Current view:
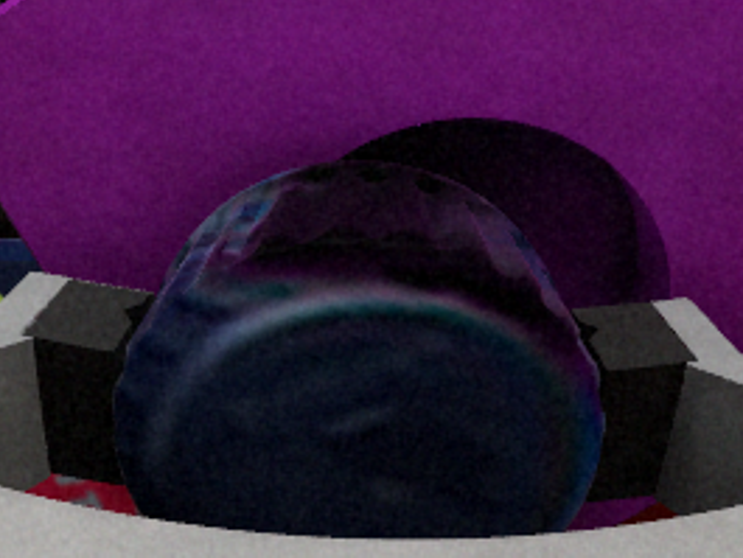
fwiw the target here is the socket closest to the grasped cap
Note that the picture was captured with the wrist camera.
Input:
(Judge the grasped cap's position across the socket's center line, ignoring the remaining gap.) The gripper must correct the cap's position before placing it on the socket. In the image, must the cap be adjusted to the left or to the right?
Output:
To the right
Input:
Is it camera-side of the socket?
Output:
No.
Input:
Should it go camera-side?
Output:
Yes.
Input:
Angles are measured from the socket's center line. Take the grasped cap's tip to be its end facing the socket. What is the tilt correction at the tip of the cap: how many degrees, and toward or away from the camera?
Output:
4° toward the camera
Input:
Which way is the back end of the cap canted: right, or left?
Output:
It's canted right.
